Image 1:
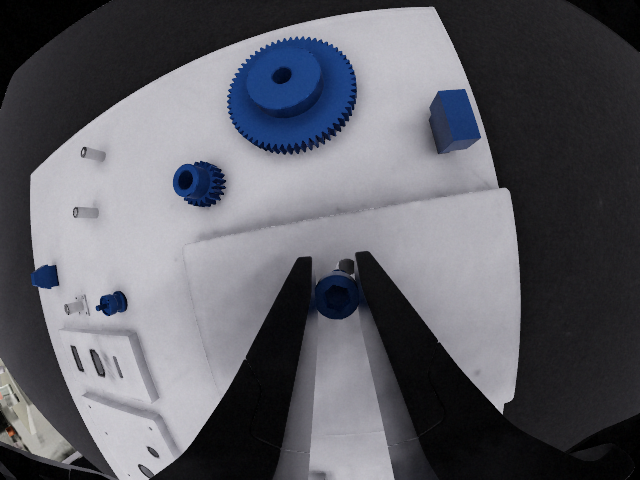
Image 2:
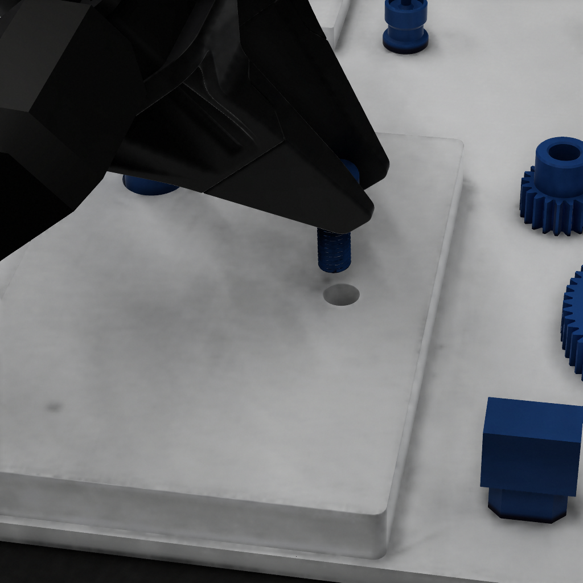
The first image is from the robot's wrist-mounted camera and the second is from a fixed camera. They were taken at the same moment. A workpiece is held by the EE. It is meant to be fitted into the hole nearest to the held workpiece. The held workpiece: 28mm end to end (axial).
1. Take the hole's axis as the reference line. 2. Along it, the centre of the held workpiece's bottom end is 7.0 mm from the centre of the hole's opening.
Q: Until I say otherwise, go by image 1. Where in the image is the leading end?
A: (338, 279)
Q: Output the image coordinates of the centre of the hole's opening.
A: (346, 270)
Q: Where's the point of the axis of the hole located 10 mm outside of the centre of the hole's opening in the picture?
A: (345, 274)
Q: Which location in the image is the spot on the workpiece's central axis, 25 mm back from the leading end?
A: (336, 295)
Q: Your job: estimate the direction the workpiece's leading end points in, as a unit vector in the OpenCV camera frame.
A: [0.09, -0.03, 1.00]
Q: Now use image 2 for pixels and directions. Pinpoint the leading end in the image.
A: (334, 263)
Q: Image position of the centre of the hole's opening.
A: (341, 294)
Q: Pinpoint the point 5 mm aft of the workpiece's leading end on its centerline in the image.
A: (334, 247)
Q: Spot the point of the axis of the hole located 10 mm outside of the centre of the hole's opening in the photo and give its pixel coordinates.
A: (341, 261)
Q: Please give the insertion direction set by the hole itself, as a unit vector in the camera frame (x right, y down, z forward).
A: [0.02, 0.79, 0.61]
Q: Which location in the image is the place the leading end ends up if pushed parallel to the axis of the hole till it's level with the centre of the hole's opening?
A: (334, 285)
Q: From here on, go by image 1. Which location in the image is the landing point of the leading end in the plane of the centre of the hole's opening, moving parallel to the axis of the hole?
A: (339, 276)
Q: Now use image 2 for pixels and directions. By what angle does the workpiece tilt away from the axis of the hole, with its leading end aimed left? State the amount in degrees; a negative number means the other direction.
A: -1
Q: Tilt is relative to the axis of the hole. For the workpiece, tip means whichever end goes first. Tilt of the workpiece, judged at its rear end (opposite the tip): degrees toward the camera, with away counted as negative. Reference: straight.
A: 4°
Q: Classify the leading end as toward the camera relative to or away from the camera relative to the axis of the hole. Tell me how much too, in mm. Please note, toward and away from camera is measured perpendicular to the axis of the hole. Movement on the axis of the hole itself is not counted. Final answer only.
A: away, 3.4 mm
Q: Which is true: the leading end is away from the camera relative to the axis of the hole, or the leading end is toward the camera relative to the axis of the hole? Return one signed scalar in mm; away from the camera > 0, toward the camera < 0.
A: 3.4
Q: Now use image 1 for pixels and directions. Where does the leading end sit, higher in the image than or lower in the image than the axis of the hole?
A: lower
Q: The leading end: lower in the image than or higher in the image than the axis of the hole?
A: lower
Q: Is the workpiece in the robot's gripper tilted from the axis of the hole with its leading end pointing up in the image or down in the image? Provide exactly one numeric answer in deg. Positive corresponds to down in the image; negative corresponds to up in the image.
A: 1
